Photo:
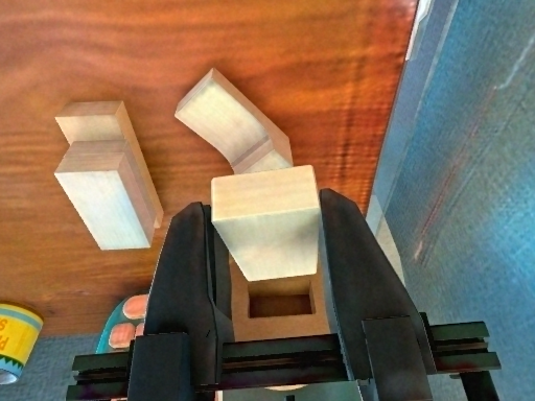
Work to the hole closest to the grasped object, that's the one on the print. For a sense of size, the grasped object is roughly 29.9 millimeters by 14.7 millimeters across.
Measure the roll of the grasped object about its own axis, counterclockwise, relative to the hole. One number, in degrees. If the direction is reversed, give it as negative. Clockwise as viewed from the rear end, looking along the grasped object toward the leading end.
1
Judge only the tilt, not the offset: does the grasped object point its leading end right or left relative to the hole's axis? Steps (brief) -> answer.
Leading end at [280, 261]
50 mm back along its center line: [267, 210]
If it were straight, that would be at [279, 176]
The difference has a component of 11.7 px left
At about 3.14 px/mm, that's 11.7 / 3.14 = 3.7 mm
Its rear end leans asin(3.7 / 50) = 4° that way, so its leading end points right
Answer: right
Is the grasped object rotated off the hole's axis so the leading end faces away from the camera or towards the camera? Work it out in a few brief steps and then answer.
If it were straight, the grasped object would be seen about 34° from end-on
It's seen about 19° from end-on
Its rear end leans 34 - 19 = 15° towards the camera, so its leading end points away from the camera
Answer: away
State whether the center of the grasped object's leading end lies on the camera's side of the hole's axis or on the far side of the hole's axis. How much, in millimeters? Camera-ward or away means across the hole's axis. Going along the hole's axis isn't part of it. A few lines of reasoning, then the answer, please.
Leading end at [280, 261], hole at [280, 298]
Gap along the axis ≈ 33.6 mm
Pushed straight in, it lands at [280, 298]
Its miss has a component of 0.2 px towards the camera
Scale that way ≈ 1.8 px/mm
Offset = 0.2 / 1.8 = 0.1 mm
Answer: camera's side, 0.1 mm
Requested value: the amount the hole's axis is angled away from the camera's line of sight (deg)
28°
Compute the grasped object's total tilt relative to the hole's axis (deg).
16°
